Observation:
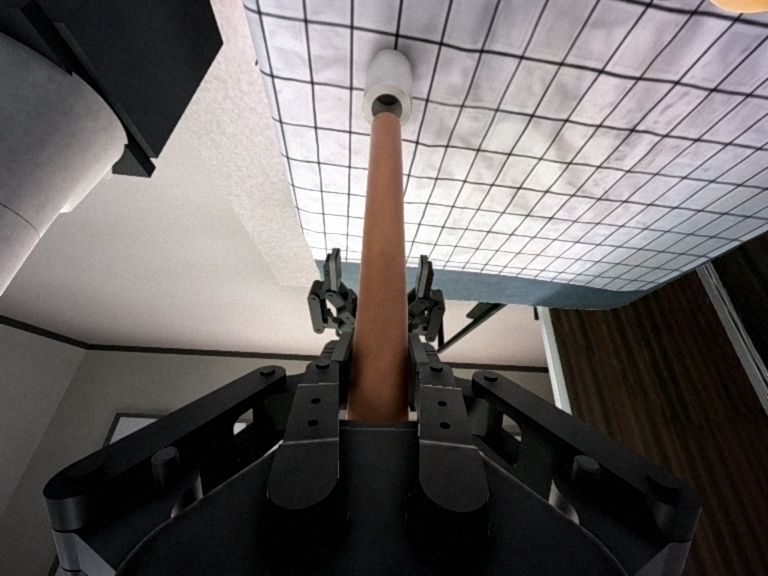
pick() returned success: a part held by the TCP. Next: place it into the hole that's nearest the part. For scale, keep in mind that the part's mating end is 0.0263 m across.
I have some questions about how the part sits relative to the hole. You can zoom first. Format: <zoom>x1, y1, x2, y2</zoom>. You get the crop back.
<zoom>270, 50, 450, 230</zoom>
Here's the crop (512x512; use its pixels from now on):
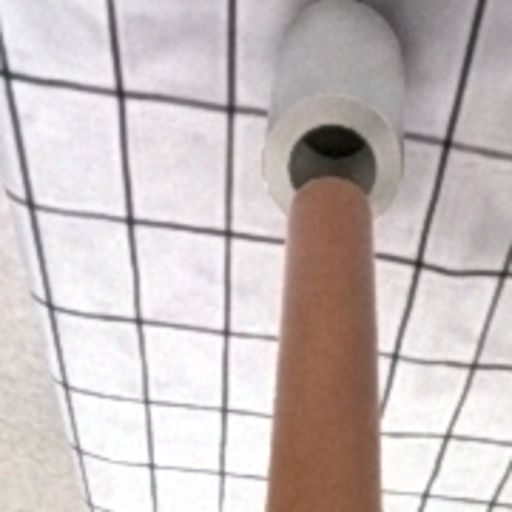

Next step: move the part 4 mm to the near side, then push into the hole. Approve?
No. Tilt the part's back end 7° to the far side, pivoting on its leading end. Then make that move, and slide it straight in.

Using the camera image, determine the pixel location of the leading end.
[330, 218]

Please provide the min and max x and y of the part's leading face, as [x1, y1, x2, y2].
[287, 173, 372, 259]

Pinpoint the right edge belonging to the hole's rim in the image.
[376, 174]

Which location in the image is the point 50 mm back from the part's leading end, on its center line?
[327, 316]

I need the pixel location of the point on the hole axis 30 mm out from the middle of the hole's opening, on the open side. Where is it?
[328, 234]

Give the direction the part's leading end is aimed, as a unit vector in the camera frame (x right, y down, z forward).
[0.02, -0.83, 0.56]

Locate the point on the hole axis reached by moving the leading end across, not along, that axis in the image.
[330, 206]

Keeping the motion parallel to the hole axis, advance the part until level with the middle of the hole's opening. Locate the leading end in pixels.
[332, 183]
